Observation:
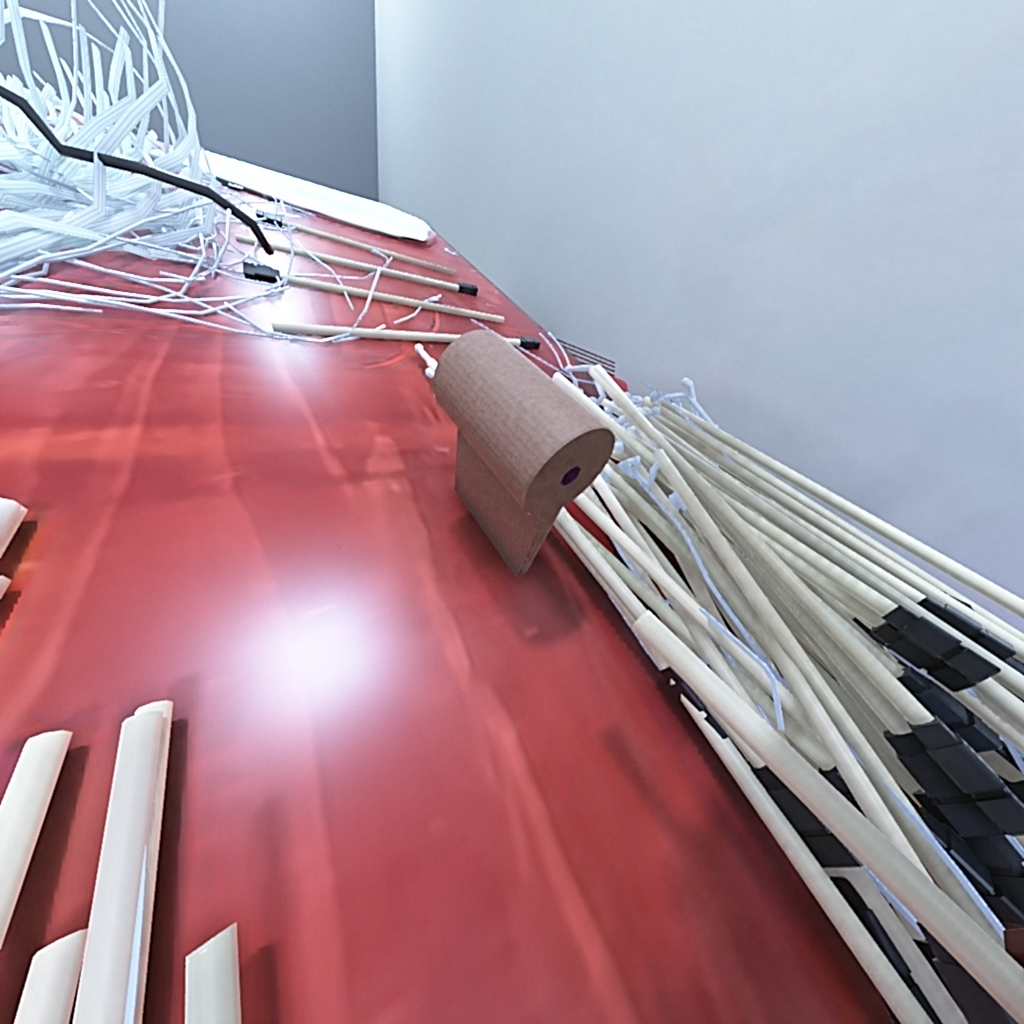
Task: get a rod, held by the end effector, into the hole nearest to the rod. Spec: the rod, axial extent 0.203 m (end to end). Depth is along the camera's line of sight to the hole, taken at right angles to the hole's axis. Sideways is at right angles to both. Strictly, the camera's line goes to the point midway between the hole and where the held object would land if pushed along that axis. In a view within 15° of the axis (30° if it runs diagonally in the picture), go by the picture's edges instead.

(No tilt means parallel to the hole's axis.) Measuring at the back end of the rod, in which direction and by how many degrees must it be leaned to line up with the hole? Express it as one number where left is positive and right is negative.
+5°

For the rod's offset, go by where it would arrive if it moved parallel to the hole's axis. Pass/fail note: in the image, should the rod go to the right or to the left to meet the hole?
To the right

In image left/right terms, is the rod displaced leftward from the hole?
Yes

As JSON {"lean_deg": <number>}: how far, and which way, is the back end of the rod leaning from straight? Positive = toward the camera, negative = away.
{"lean_deg": 4}

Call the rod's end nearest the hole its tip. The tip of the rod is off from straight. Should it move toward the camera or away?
toward

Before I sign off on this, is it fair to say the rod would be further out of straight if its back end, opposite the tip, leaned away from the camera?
No
